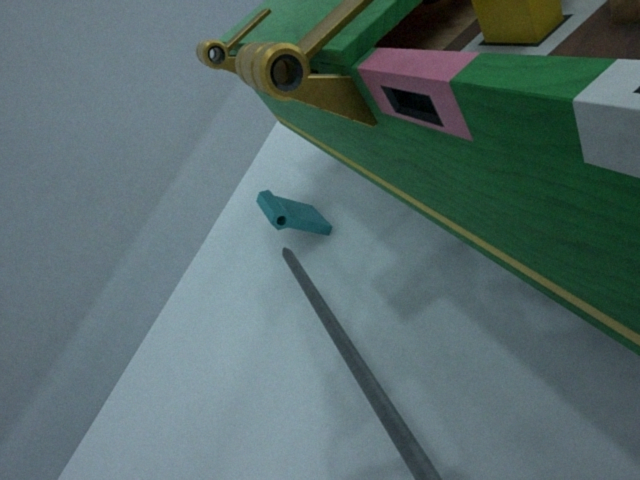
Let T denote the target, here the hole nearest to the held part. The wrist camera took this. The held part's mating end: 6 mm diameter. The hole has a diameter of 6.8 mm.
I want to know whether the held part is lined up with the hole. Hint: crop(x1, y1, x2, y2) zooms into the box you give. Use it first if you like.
crop(220, 190, 320, 290)
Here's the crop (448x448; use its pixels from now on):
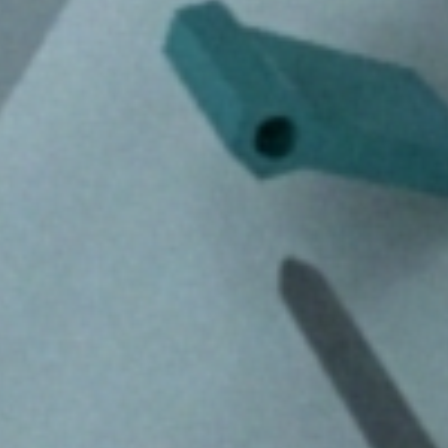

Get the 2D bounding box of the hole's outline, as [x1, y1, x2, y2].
[253, 116, 298, 159]

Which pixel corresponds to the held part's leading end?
[288, 264]

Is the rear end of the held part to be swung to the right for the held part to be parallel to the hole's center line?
Yes

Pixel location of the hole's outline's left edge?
[253, 141]

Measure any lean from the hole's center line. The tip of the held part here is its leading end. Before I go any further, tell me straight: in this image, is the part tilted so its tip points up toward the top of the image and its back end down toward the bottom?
No

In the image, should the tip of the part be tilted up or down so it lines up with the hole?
up

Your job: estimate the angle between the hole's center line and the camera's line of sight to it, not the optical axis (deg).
30

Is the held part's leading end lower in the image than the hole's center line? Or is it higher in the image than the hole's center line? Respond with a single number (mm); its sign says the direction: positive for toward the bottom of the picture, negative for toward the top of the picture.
1.1

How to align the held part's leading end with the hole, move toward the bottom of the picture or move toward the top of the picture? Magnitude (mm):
1.1 mm up

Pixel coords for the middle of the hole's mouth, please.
[276, 137]

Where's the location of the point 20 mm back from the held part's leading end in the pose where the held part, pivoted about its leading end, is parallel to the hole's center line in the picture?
[339, 344]

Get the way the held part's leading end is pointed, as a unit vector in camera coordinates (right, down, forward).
[-0.34, -0.39, 0.85]
